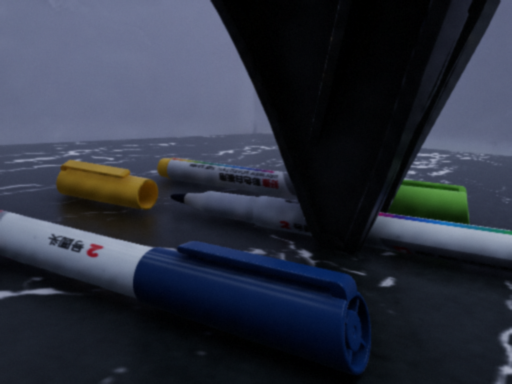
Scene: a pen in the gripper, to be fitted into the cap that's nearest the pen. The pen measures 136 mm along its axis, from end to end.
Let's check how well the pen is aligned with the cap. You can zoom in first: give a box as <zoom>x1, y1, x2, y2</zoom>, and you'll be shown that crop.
<zoom>140, 130, 270, 260</zoom>
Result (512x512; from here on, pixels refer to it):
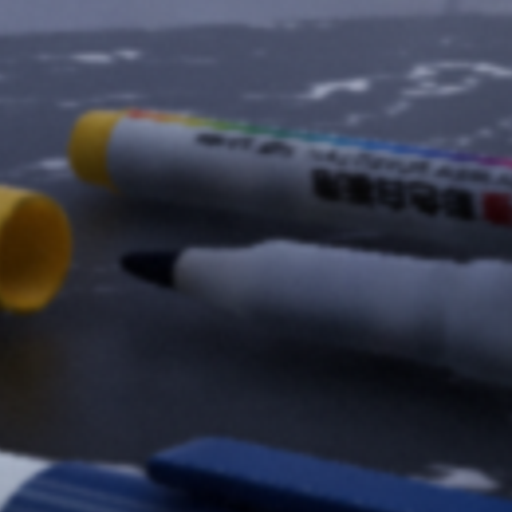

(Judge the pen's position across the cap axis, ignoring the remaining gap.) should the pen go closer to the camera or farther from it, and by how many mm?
closer to the camera, 10.0 mm

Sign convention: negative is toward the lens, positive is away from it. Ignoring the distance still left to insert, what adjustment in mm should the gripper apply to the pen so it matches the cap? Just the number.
-10.0

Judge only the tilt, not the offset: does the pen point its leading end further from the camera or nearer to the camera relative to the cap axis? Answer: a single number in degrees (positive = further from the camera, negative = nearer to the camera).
0
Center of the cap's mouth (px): x=31, y=254
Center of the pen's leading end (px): x=121, y=261
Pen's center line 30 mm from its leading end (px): x=401, y=306
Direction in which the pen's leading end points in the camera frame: [-0.87, -0.12, 0.48]
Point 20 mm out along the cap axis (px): x=215, y=289
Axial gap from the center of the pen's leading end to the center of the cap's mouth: 1.9 mm
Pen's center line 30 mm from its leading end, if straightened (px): x=400, y=313
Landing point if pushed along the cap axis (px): x=105, y=258
